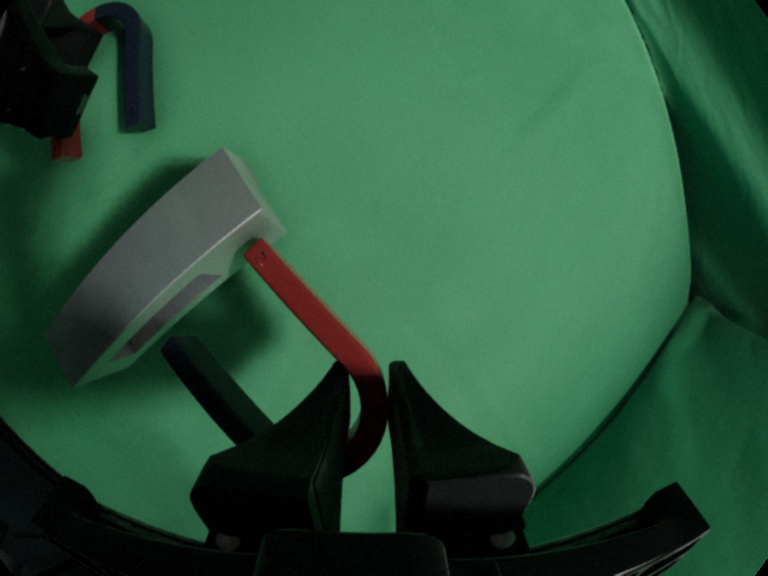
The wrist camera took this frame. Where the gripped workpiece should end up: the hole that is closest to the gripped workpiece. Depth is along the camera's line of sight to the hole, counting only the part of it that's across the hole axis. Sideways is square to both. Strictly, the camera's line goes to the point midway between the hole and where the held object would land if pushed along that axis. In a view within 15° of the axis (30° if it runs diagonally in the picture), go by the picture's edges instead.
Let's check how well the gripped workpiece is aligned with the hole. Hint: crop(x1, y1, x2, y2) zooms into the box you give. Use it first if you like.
crop(30, 90, 480, 540)
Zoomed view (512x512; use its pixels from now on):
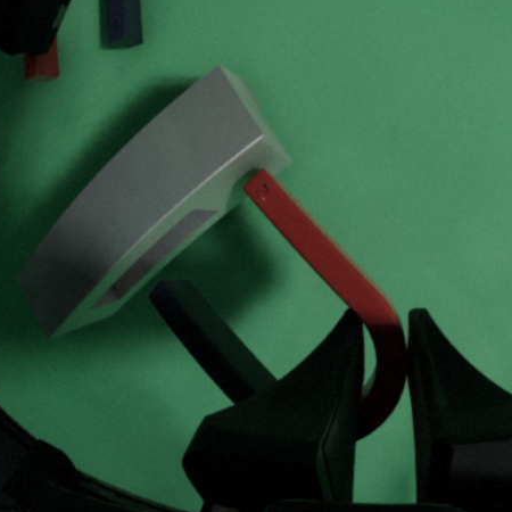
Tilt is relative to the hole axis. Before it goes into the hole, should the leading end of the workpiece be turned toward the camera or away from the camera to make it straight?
toward
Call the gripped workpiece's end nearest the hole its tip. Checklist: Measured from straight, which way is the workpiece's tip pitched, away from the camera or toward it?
The tip is pitched 10° away from the camera.
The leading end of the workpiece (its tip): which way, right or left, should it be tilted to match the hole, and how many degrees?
Right, 4°
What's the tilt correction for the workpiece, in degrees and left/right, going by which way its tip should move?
4° right
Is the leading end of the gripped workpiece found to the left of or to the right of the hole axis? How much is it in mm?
Right, 23.5 mm
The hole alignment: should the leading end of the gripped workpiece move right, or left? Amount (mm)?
Left, 23.5 mm
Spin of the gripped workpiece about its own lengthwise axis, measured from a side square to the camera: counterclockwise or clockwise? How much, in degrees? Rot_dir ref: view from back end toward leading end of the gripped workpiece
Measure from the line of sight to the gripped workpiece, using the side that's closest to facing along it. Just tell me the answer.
Counterclockwise, 18 degrees
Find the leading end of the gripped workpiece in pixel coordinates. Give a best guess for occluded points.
[211, 236]
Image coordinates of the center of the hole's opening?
[149, 261]
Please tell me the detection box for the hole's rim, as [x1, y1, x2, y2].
[87, 208, 218, 310]
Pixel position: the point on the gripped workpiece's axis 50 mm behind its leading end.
[311, 351]
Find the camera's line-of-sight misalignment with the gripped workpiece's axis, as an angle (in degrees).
68 degrees
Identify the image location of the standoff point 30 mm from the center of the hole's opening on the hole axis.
[196, 332]
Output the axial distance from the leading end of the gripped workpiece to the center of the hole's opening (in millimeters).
7.8 mm
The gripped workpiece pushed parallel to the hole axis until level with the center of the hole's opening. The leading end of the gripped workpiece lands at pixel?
[199, 217]
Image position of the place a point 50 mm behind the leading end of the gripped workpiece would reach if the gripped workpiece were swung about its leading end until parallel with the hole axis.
[300, 357]
